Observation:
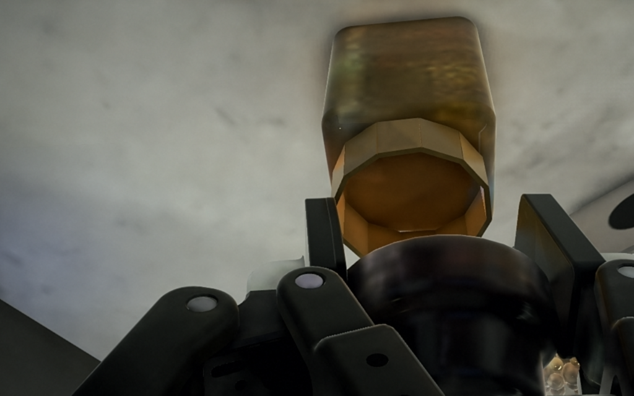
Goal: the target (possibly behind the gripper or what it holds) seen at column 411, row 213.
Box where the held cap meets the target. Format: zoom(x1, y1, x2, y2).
zoom(274, 36, 634, 396)
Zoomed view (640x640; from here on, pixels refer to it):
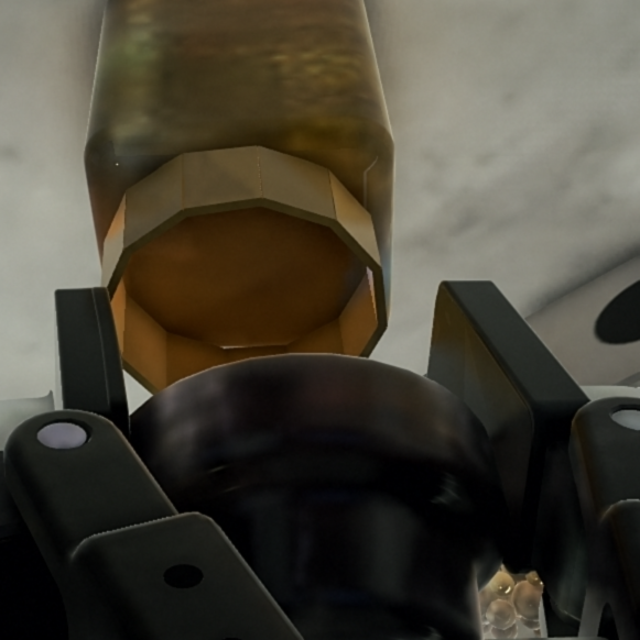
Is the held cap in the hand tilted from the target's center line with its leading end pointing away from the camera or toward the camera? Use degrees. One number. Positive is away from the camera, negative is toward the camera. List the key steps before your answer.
Leading end at (291, 460)
20 mm back along its center line: (308, 605)
If it were straight, that would be at (304, 592)
The difference has a component of 14.8 px away from the camera
At about 5.74 px/mm, that's 14.8 / 5.74 = 2.6 mm
Its rear end leans asin(2.6 / 20) = 7° that way, so its leading end points toward the camera
So: -7
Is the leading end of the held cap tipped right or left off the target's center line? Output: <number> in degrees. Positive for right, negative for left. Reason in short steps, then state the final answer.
Leading end at (291, 460)
20 mm back along its center line: (308, 605)
If it were straight, that would be at (304, 592)
The difference has a component of 2.9 px right
At about 9.19 px/mm, that's 2.9 / 9.19 = 0.3 mm
Its rear end leans asin(0.3 / 20) = 1° that way, so its leading end points left
So: -1
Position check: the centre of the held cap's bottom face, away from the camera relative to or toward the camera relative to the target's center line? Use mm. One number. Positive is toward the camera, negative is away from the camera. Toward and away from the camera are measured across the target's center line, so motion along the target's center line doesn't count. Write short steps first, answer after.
Leading end at (291, 460), target at (243, 316)
Gap along the axis ≈ 24.1 mm
Pushed straight on, it lands at (279, 333)
Its miss has a component of 19.7 px away from the camera
Scale that way ≈ 5.62 px/mm
Offset = 19.7 / 5.62 = 3.5 mm
So: -3.5
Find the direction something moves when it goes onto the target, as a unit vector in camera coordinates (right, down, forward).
[0.06, -0.62, 0.78]
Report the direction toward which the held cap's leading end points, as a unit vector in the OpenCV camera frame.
[0.03, -0.71, 0.70]
